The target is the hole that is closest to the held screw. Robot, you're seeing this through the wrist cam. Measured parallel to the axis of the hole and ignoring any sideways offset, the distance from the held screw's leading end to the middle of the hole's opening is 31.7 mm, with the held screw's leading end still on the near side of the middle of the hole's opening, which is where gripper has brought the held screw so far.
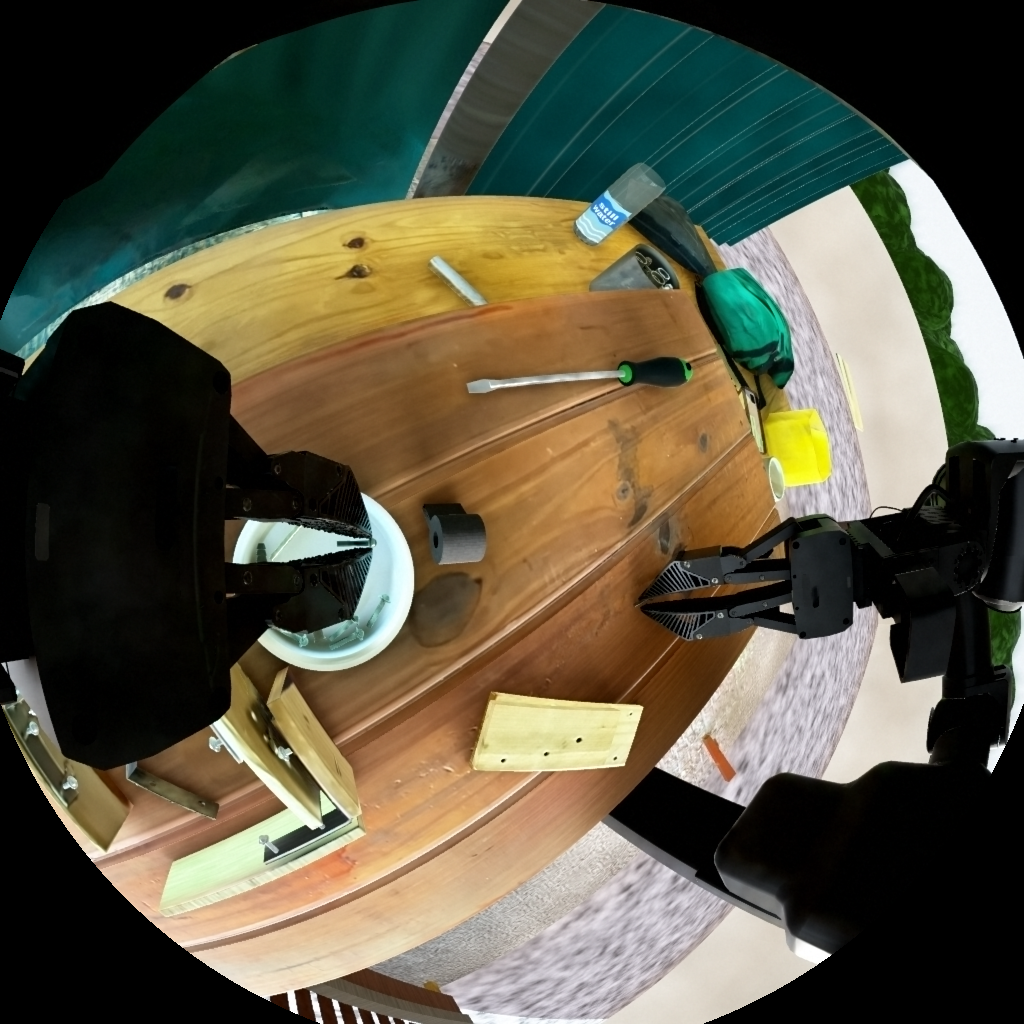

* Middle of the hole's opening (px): (435, 539)
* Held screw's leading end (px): (376, 542)
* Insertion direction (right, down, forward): [0.89, -0.02, 0.46]
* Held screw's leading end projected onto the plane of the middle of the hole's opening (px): (431, 540)
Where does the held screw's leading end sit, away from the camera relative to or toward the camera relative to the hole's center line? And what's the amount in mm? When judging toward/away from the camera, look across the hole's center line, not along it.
Away, 8.5 mm
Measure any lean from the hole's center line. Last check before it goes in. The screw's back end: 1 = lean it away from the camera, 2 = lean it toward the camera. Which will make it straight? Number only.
2
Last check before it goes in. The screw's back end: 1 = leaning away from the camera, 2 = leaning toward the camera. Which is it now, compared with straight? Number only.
1
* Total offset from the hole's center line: 8.5 mm
